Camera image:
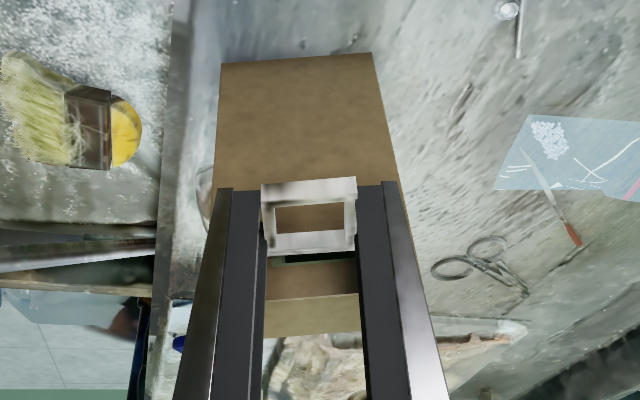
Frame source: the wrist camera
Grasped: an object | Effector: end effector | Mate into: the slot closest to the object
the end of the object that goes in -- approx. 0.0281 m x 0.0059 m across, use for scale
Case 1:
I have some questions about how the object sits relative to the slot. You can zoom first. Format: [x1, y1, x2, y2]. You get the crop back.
[180, 70, 460, 350]
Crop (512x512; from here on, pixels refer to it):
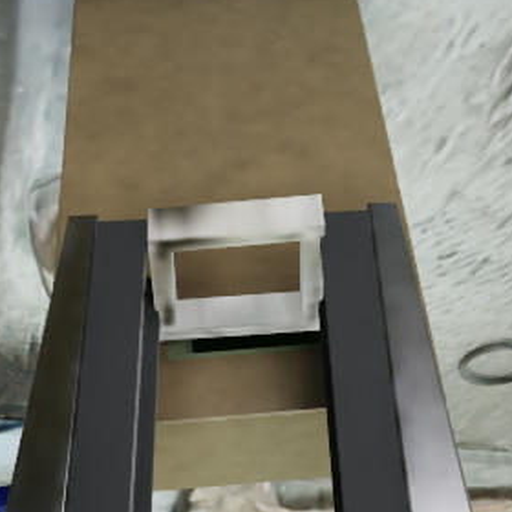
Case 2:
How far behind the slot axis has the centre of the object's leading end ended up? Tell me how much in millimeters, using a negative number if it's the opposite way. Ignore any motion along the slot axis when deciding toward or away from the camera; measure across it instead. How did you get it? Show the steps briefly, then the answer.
Leading end at (239, 321), slot at (278, 322)
Gap along the axis ≈ 2.0 mm
Pushed straight in, it lands at (239, 327)
Its miss has a component of 2.6 px toward the viewer
Scale that way ≈ 4.85 px/mm
Offset = 2.6 / 4.85 = 0.5 mm
Final answer: -0.5
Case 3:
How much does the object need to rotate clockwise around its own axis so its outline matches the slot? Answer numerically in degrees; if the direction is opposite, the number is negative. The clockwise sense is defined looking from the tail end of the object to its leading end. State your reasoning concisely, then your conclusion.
Across its leading end, its midline runs from (158, 326) to (320, 315)
Matched to the slot, that would run from (158, 328) to (320, 313)
So it's rolled about 1° clockwise
Final answer: -1
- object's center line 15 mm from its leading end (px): (233, 269)
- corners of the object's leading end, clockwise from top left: (158, 312), (318, 301), (321, 329), (158, 341)
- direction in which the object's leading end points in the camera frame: [0.05, 0.62, 0.78]
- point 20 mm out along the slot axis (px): (275, 252)
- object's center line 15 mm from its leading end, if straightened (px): (234, 269)
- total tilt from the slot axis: 1°
